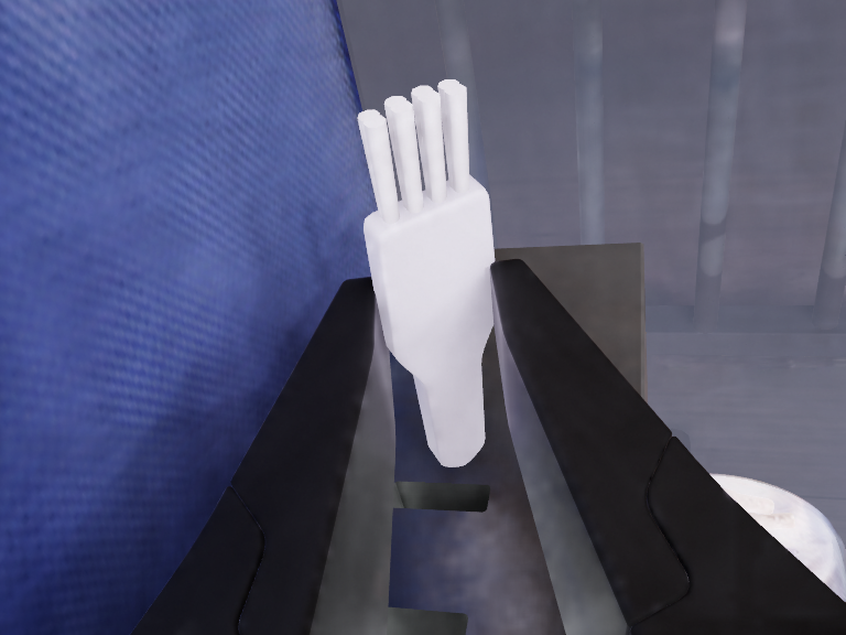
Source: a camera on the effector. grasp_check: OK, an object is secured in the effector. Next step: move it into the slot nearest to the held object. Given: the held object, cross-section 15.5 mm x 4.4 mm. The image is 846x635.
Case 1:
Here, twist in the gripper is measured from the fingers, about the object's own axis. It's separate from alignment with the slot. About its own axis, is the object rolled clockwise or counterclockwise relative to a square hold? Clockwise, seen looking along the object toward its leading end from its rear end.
counterclockwise

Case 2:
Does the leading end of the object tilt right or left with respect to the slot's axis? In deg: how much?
left, 4°

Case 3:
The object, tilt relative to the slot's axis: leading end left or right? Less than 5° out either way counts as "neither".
neither

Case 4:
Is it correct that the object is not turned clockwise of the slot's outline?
Yes

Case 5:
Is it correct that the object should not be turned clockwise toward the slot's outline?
No

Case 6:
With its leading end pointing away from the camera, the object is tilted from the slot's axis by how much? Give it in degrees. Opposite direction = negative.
7

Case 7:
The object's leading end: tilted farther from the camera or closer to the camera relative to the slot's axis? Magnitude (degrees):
farther, 7°

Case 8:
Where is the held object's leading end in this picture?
[458, 456]

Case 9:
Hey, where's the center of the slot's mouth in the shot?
[439, 496]

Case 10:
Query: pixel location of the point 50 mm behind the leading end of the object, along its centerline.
[424, 197]

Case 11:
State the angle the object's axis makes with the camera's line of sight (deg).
35°

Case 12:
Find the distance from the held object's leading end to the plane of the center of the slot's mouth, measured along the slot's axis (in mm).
9 mm

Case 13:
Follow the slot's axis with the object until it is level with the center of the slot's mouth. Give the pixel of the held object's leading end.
[467, 492]
